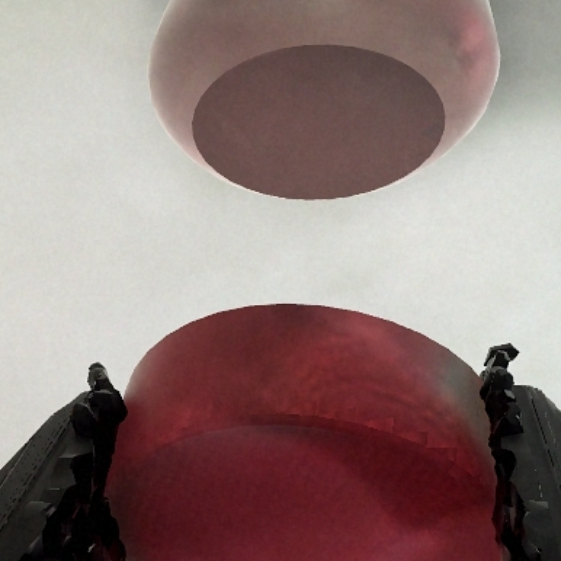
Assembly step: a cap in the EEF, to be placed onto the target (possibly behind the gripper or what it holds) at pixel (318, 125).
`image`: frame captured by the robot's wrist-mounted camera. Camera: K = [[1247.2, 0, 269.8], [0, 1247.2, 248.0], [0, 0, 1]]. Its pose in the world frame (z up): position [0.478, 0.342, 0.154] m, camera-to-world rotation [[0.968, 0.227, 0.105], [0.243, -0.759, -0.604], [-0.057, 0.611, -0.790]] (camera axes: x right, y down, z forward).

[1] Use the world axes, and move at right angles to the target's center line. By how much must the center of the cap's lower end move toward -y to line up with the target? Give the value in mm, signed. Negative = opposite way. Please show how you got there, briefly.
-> Move to the right ≈ -0.6 mm, along [0.97, 0.23, 0.00]
Move away from the viewer ≈ -9.1 mm, along [0.23, -0.97, 0.00]
y: -0.6 × 0.23 + -9.1 × -0.97 = 8.7 mm
Answer: -8.7

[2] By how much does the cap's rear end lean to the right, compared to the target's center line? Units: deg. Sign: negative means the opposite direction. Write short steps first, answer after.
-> Leading end at (310, 425)
10 mm back along its center line: (302, 510)
If it were straight, that would be at (307, 509)
The difference has a component of 4.4 px to the left
At about 11.76 px/mm, that's 4.4 / 11.76 = 0.4 mm
Its rear end leans asin(0.4 / 10) = 2° that way, so its leading end points to the right
Answer: -2

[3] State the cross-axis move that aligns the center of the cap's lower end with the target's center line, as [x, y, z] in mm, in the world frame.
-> [-2.7, 8.7, 0.0]

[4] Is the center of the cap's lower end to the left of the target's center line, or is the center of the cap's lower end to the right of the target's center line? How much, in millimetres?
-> Right, 0.6 mm

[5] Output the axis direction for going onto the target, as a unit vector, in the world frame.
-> [0.00, 0.00, -1.00]

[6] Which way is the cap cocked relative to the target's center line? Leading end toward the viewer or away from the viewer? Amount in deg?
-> Toward, 1°

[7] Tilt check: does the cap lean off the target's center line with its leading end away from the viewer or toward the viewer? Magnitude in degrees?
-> Toward, 1°

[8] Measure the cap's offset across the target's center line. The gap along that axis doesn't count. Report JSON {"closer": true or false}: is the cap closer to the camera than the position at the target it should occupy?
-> {"closer": false}

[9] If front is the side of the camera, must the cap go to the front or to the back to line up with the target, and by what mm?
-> To the front, 9.1 mm.

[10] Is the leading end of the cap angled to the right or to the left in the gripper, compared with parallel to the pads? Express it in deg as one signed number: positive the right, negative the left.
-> 1

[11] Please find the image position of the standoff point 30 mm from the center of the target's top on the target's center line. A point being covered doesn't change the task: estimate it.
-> (309, 301)

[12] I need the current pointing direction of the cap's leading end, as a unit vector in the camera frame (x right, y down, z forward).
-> [0.09, -0.62, 0.78]

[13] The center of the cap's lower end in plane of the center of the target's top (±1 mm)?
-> No
